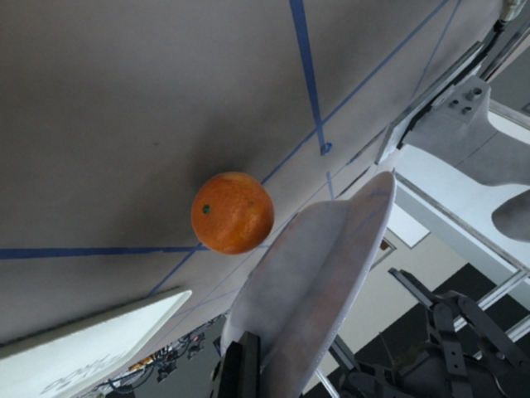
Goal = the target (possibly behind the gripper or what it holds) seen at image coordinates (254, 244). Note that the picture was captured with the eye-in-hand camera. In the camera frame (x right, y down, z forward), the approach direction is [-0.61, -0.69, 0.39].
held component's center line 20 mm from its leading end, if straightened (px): [281, 280]
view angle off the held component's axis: 86°
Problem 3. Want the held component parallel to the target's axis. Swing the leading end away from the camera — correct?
yes
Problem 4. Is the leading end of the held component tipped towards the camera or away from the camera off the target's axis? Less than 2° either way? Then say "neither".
towards
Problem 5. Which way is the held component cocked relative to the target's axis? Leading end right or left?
left
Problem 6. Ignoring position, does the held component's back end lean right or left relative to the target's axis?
right
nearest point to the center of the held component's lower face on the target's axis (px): [266, 260]
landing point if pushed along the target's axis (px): [254, 245]
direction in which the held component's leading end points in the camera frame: [-0.81, -0.54, 0.24]
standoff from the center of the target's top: 18 mm
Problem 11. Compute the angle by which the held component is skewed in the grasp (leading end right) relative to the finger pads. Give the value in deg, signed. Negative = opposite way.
-68
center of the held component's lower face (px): [266, 261]
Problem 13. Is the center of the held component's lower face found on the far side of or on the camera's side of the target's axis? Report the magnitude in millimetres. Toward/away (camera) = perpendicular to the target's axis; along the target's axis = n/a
Can't tell exactly from this view: somewhere between 12 mm to the camera's side and 3 mm to the far side. I'd look again from closer, or from another side.
